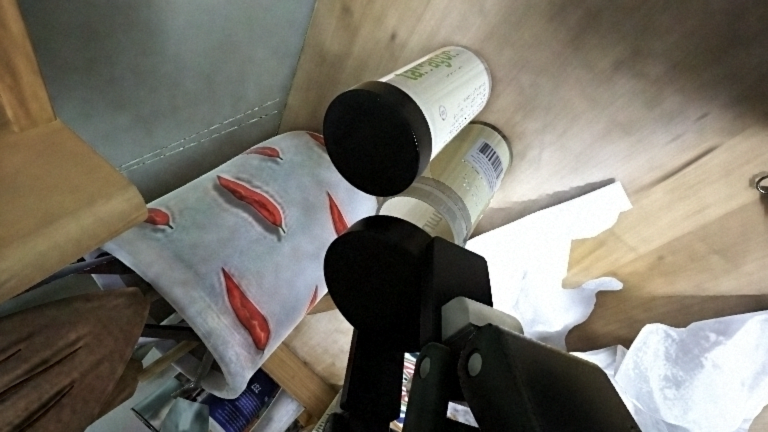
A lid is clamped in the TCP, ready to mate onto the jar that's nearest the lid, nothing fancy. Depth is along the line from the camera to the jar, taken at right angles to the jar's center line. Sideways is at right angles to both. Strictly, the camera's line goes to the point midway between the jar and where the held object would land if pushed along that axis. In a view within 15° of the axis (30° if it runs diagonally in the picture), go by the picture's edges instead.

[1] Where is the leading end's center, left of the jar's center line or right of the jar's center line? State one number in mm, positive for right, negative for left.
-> +5.4
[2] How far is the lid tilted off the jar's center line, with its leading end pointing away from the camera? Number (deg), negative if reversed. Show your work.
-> If it were straight, the lid would be seen about 53° from end-on
It's seen about 46° from end-on
Its tail end leans 53 - 46 = 7° towards the camera, so its leading end points away from the camera
So: +7
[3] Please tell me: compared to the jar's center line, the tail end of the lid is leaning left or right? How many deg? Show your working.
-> Leading end at (396, 276)
10 mm back along its center line: (383, 291)
If it were straight, that would be at (383, 293)
The difference has a component of 1.7 px left
At about 2.77 px/mm, that's 1.7 / 2.77 = 0.6 mm
Its tail end leans asin(0.6 / 10) = 3° that way, so its leading end points right
So: Left, 3°
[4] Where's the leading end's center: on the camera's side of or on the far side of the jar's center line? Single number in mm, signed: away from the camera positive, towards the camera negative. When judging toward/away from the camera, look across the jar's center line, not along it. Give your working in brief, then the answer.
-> Leading end at (396, 276), jar at (413, 234)
Gap along the axis ≈ 42.4 mm
Pushed straight on, it lands at (441, 217)
Its miss has a component of 29.5 px towards the camera
Scale that way ≈ 1.5 px/mm
Offset = 29.5 / 1.5 = 19.7 mm
So: -19.7
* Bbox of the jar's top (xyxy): [374, 193, 457, 270]
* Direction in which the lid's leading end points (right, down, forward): [0.51, -0.42, 0.75]
